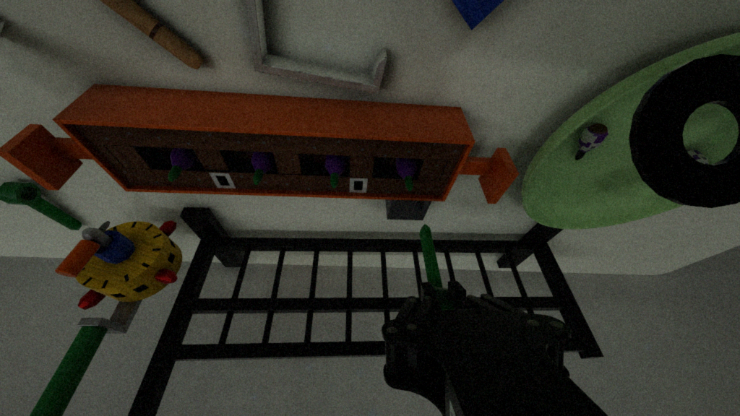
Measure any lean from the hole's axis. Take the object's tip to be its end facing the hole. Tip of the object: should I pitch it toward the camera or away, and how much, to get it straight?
Toward, 4.3°
